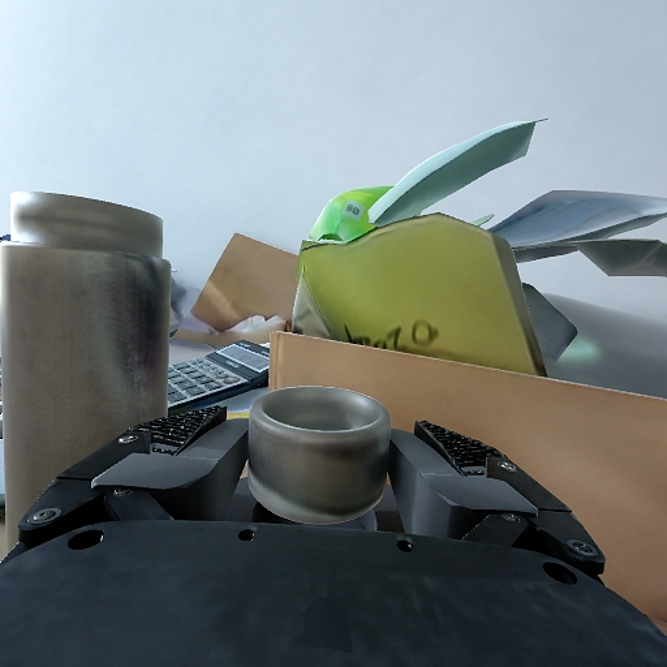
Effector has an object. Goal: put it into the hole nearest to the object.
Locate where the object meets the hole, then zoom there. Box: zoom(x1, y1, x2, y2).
zoom(160, 297, 530, 667)
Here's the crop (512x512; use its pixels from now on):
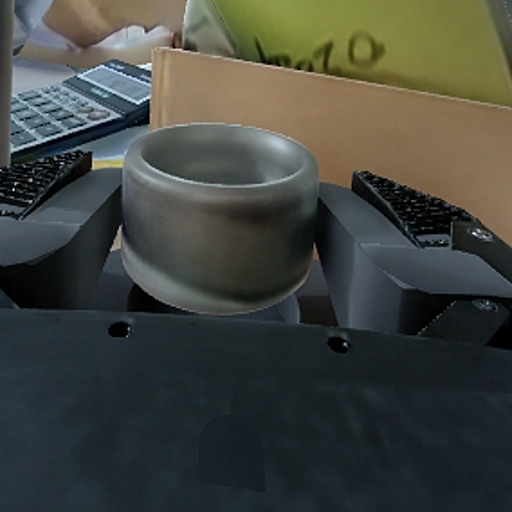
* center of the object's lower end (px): [216, 255]
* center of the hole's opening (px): [214, 300]
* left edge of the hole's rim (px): [128, 294]
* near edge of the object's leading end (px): [211, 318]
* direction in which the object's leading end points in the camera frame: [-0.07, 0.99, 0.13]
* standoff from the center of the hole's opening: 26.3 mm
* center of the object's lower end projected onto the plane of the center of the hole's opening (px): [210, 328]
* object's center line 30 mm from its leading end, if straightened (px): [223, 167]
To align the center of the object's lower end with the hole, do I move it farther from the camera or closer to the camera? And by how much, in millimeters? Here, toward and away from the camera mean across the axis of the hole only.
farther, 14.8 mm
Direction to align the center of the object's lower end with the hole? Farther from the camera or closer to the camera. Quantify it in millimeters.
farther, 14.8 mm
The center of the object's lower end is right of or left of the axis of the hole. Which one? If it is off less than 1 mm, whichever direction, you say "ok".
ok
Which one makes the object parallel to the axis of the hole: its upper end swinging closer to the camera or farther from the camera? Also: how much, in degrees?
farther, 1.3°
